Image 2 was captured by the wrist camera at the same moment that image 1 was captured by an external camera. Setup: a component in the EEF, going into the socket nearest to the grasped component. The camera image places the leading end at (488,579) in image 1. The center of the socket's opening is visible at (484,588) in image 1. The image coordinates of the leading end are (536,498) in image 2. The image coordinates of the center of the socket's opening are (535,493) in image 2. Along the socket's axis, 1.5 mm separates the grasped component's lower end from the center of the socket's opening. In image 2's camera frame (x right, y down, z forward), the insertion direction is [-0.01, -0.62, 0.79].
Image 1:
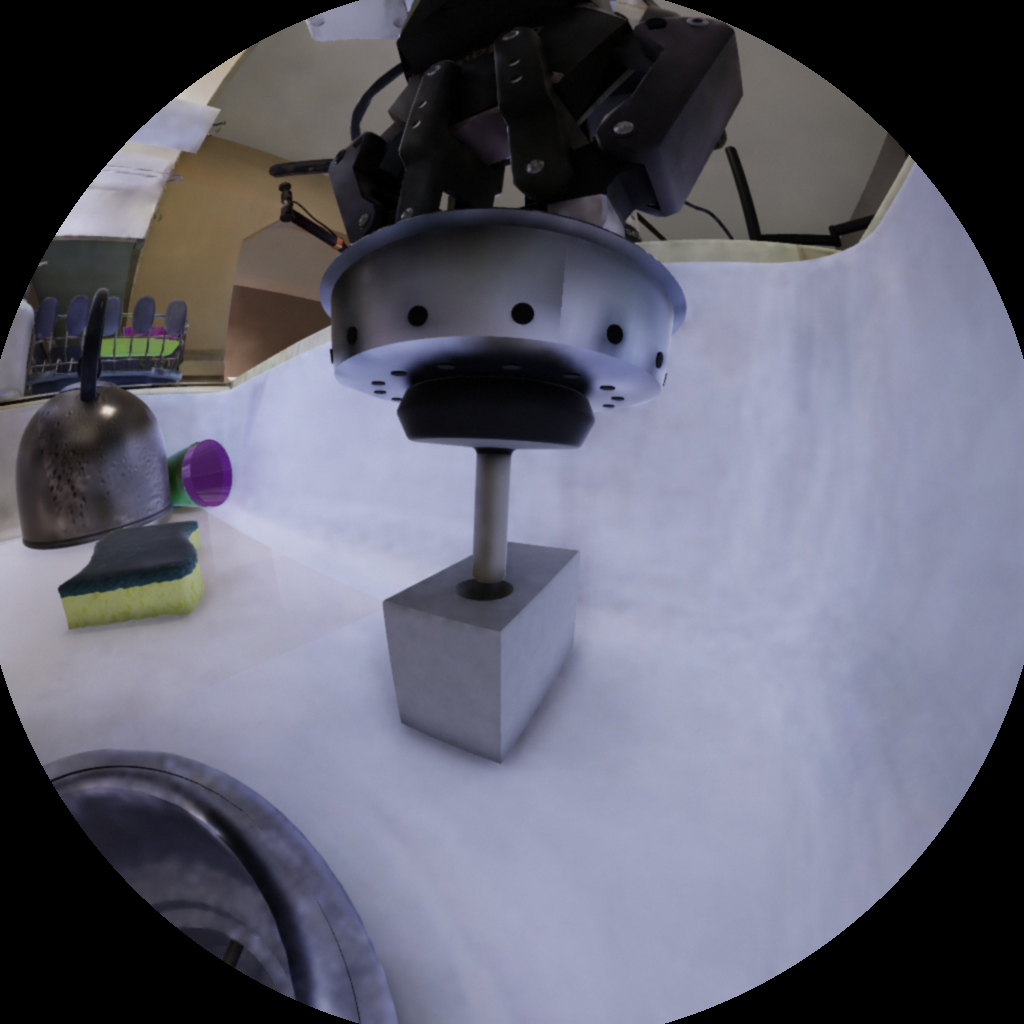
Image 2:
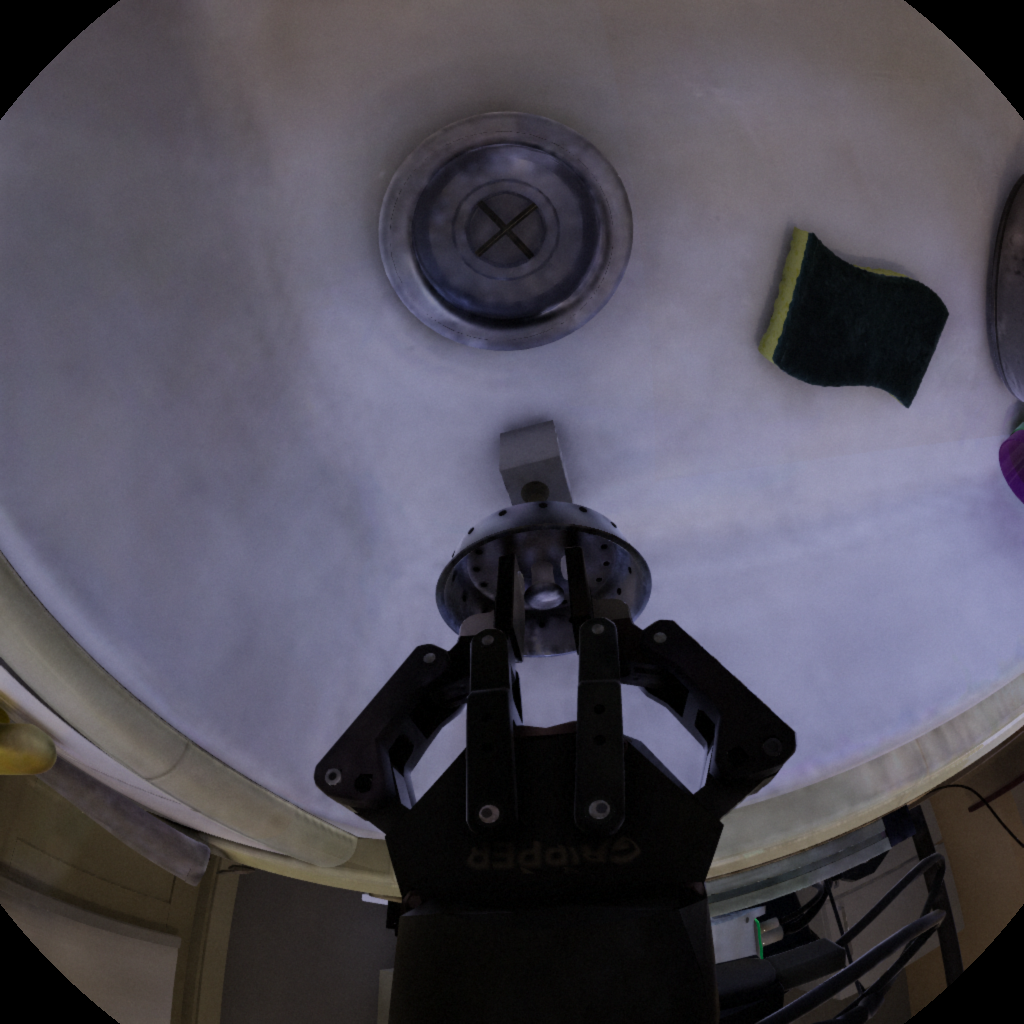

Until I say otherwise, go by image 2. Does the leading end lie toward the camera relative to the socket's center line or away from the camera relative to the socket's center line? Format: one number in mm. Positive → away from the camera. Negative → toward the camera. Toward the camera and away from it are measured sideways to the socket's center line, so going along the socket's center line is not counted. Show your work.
Image 2: leading end at (536,498), socket at (535,493)
Image 1: leading end at (488,579), socket at (484,588)
Let g be the gap along the axis, d the offset away from image 2's camera, and s the offset to the right in image 2
s ≈ 0.2 mm
In image 2 it looks 2.5 mm out along the axis: 0.58 g + 0.81 d = 2.5
In image 1 it looks 2.0 mm out along the axis: 0.92 g + 0.3 d + 0.24 s = 2.0
Solving: g = 1.5 mm, d = 2.0 mm
Answer: 2.0
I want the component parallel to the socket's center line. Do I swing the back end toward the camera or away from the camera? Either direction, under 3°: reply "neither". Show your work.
If it were straight, the component would be seen about 36° from end-on
It's seen about 40° from end-on
Its back end leans 40 - 36 = 4° away from the camera, so its leading end points toward the camera
Answer: Toward
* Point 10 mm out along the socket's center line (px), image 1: (483,547)
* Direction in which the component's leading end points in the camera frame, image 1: [-0.05, 0.99, 0.14]
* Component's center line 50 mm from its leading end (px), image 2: (543,580)
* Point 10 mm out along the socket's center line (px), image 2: (536,505)
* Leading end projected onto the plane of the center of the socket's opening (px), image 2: (536,496)
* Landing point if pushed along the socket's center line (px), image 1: (488,585)
